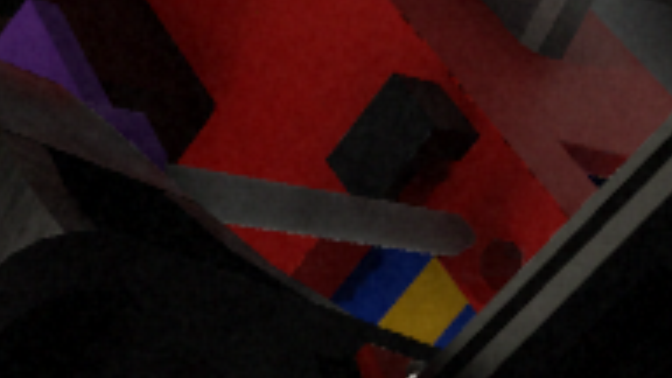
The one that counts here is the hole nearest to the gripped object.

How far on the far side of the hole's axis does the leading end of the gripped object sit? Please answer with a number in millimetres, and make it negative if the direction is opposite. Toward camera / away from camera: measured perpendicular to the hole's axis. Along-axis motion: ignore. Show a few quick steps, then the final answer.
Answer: Leading end at x=471, y=238, hole at x=493, y=263
Gap along the axis ≈ 1.3 mm
Pushed straight in, it lands at x=476, y=238
Its miss has a component of 18.8 px away from the camera
Scale that way ≈ 5.65 px/mm
Offset = 18.8 / 5.65 = 3.3 mm
Answer: 3.3
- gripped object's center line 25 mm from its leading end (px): x=359, y=220
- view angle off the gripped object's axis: 36 degrees
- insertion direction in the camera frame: [0.72, 0.20, 0.66]
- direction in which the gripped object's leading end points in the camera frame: [0.71, 0.21, 0.68]
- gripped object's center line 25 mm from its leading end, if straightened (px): x=356, y=221
